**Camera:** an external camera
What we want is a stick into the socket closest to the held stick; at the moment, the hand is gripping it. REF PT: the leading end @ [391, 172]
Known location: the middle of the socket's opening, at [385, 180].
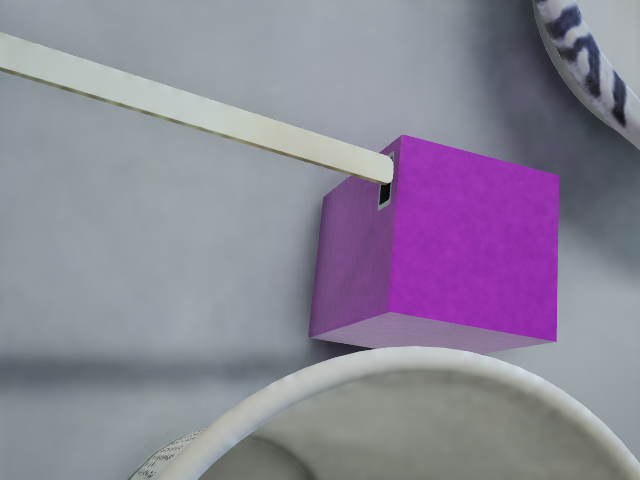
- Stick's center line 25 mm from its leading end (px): [291, 141]
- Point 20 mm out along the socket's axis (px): [306, 161]
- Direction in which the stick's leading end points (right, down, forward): [0.87, 0.22, 0.44]
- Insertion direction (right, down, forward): [0.93, 0.19, 0.31]
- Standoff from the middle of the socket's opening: 3.0 mm
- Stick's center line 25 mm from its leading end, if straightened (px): [285, 146]
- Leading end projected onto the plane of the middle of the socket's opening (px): [404, 175]
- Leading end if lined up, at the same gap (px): [374, 178]
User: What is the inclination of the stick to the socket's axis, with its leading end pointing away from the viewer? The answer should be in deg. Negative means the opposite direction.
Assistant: +8
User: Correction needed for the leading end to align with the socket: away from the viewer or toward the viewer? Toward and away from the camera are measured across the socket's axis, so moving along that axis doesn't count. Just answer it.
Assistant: Away
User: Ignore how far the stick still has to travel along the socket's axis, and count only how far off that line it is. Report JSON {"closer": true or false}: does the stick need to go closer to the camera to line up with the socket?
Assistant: {"closer": false}
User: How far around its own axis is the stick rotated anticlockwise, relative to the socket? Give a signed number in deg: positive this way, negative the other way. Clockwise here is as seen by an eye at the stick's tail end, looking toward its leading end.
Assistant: +5
